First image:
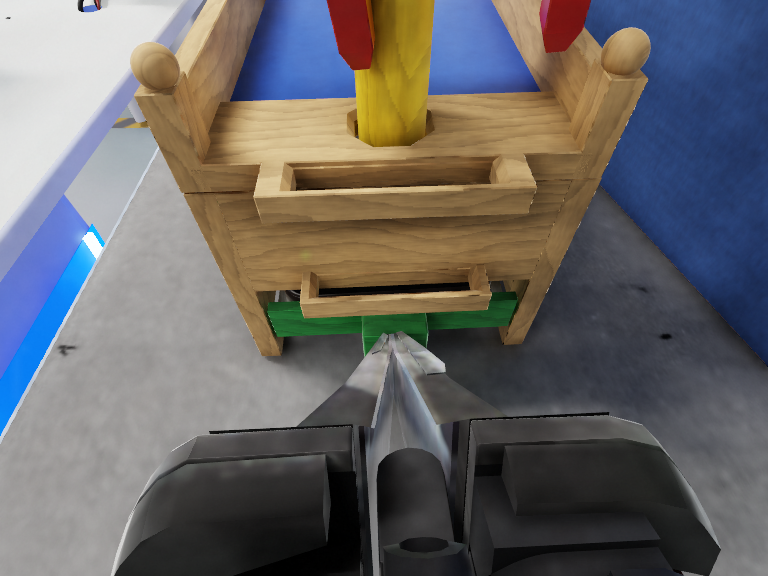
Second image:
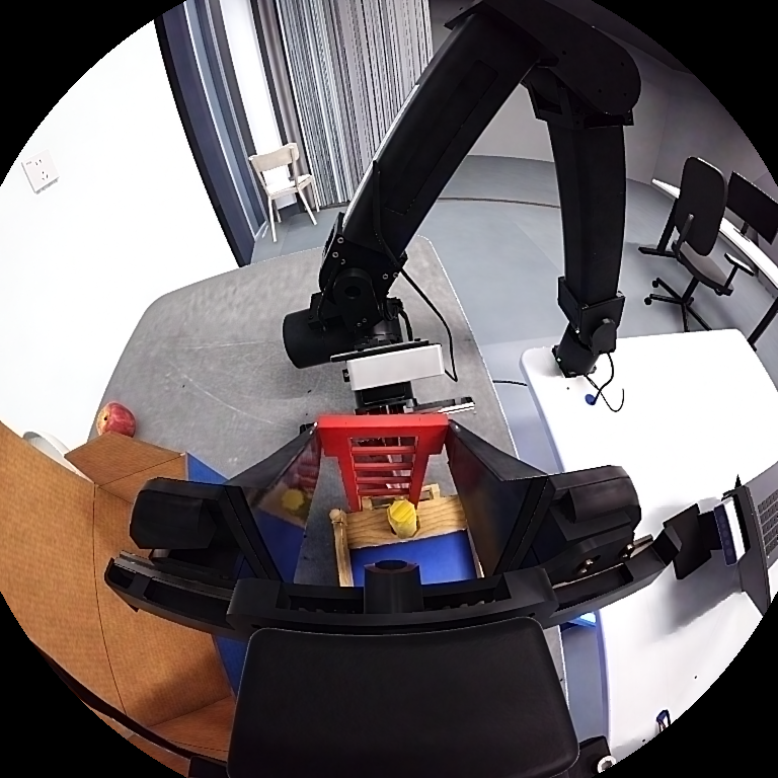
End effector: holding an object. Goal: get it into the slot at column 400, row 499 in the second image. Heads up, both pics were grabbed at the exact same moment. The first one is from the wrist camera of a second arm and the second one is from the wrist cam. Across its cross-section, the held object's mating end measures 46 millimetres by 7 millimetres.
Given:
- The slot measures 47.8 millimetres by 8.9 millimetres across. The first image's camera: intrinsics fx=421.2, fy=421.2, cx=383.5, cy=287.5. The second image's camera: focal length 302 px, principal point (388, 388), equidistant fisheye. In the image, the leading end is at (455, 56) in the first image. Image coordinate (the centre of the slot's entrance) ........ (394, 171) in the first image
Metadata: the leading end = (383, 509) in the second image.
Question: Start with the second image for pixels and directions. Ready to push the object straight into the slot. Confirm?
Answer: Not yet. Swing the object's rear end 6° left and 10° down in the image, pivoting on its leading end. Roll it 6° counterclockwise, as seen from its rear end. Move the object 11.2 mm right and 12.2 mm up in the image. Then push it straight in.

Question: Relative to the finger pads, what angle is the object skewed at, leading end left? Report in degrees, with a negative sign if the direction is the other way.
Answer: 1
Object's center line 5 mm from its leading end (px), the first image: (455, 32)
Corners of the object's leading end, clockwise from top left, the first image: (351, 58), (565, 38), (568, 53), (349, 73)
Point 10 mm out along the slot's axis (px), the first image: (394, 131)
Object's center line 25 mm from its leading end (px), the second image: (383, 494)
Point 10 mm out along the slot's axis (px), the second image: (400, 495)
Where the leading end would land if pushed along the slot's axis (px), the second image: (386, 514)
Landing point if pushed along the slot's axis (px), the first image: (445, 143)

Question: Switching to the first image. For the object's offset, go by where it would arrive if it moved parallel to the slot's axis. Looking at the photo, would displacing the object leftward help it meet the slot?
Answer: Yes

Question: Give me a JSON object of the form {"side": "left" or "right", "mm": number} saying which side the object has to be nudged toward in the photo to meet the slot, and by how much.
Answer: {"side": "left", "mm": 11.4}
